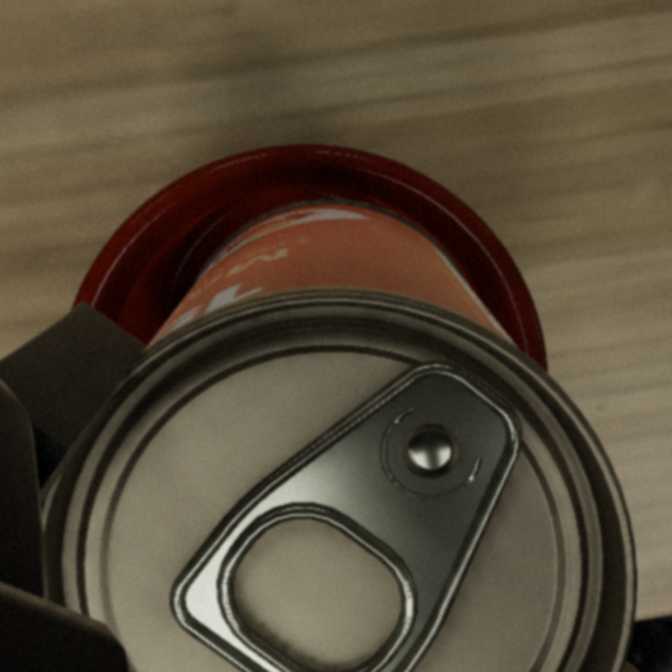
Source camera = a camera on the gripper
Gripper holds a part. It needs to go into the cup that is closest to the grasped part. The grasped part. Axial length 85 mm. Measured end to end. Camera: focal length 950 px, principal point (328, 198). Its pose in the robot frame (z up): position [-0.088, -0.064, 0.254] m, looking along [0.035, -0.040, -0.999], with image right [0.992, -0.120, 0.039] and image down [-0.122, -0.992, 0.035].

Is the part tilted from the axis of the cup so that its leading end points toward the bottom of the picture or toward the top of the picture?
up

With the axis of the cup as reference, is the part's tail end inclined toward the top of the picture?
no

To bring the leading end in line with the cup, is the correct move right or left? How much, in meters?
0.0043 m left

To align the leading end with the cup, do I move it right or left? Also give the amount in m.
0.0043 m left

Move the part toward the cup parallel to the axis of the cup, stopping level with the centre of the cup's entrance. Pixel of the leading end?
(328, 340)

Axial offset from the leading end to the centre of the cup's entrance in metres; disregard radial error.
Hard to tell from nearly end-on: probably 0.0040 to 0.0230 m. A side view would help.

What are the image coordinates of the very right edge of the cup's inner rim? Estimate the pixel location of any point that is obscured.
(528, 389)

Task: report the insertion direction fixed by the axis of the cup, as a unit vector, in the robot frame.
[0.00, 0.00, -1.00]

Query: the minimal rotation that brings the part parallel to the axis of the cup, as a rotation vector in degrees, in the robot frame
[-3, 3, 0]

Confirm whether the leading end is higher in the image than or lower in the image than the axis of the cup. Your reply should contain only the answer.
higher

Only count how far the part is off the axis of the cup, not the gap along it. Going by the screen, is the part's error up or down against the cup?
The error is up on the screen.

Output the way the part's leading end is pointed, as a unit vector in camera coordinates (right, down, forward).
[0.00, -0.09, 1.00]

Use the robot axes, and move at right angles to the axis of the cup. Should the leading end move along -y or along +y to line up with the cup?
-y

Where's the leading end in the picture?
(330, 348)

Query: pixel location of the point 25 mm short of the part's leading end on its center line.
(331, 390)

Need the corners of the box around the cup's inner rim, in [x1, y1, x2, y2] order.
[79, 169, 527, 610]

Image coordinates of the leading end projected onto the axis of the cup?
(306, 403)

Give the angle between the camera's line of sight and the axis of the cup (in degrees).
14
